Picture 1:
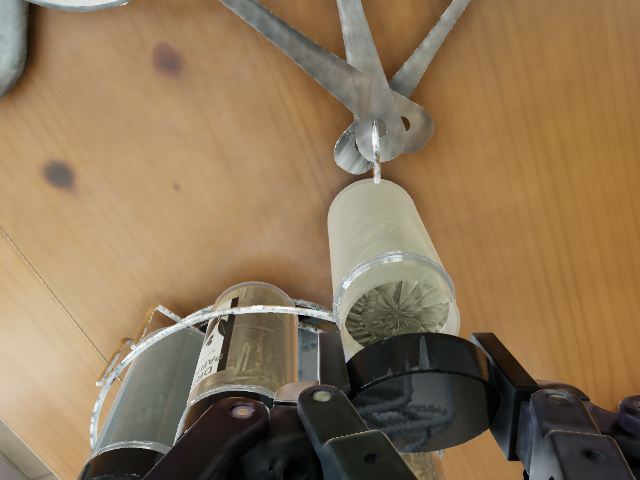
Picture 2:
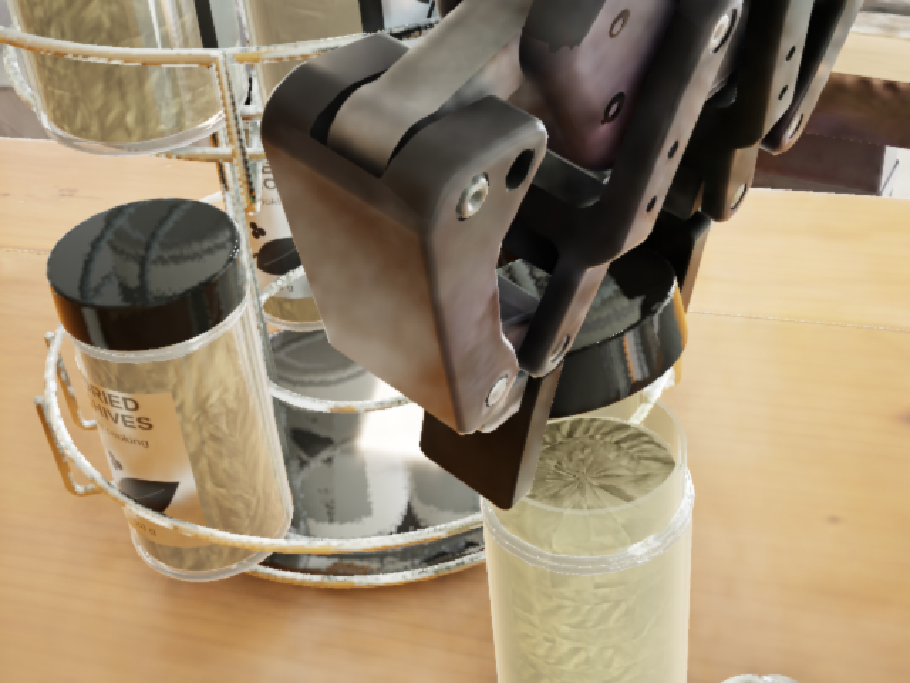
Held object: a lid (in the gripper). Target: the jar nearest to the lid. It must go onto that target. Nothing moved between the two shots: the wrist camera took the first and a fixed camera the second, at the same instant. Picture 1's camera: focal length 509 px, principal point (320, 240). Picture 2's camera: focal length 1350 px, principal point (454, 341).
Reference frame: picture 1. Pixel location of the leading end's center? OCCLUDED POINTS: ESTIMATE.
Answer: (414, 378)
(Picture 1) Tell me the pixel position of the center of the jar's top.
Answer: (400, 328)
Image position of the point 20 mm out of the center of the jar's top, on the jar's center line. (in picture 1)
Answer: (411, 369)
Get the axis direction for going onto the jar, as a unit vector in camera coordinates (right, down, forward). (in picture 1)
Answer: [-0.02, -0.45, 0.89]
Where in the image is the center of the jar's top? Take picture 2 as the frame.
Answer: (584, 442)
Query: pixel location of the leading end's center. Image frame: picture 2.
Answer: (570, 354)
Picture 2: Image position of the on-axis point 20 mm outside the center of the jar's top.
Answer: (582, 363)
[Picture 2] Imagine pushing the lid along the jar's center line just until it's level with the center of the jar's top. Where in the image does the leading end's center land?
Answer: (573, 441)
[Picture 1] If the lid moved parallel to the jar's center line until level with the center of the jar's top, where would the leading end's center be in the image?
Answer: (402, 333)
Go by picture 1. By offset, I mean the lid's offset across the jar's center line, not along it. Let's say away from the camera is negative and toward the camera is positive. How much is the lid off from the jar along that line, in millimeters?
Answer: -2.2 mm
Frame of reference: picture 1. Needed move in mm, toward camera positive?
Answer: 2.2 mm
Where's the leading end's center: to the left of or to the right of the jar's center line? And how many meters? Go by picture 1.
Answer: right, 0.0001 m
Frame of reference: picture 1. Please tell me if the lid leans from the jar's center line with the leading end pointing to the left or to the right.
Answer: right
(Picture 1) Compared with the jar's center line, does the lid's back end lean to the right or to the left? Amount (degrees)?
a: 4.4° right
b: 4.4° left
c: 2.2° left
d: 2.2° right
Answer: b
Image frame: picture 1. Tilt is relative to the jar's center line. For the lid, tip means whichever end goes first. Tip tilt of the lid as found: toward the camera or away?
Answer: As found, the tip is tilted 13.9° toward the camera.
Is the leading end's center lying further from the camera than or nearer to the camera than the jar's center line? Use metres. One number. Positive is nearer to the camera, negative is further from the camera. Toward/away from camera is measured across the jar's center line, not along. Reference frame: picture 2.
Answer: -0.0006
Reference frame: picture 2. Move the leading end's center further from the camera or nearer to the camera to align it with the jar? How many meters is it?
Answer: nearer, 0.0006 m
